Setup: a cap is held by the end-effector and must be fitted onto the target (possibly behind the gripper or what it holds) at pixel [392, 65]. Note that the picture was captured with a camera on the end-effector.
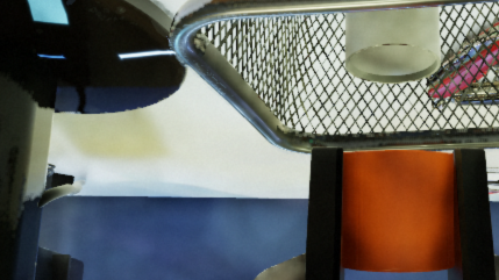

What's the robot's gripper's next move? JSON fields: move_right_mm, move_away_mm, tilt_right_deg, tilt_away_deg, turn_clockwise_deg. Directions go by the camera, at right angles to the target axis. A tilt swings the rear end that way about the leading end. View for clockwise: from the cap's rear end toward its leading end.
{"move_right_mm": -0.6, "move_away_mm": 5.3, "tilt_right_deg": 1, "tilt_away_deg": -12, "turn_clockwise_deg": 0}

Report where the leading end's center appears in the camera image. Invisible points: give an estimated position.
(396, 154)

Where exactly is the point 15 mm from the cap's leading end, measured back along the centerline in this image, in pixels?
(396, 220)

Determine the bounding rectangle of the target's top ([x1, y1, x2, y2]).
[344, 43, 440, 83]

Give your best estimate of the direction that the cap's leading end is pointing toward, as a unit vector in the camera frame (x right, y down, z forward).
[0.00, -1.00, 0.09]

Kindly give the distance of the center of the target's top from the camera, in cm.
15.0 cm

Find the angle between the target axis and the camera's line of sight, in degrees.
66

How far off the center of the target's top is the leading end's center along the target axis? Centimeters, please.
2.48 cm

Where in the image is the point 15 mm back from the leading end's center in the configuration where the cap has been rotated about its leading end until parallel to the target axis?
(397, 219)

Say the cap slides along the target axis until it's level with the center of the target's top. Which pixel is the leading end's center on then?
(394, 56)
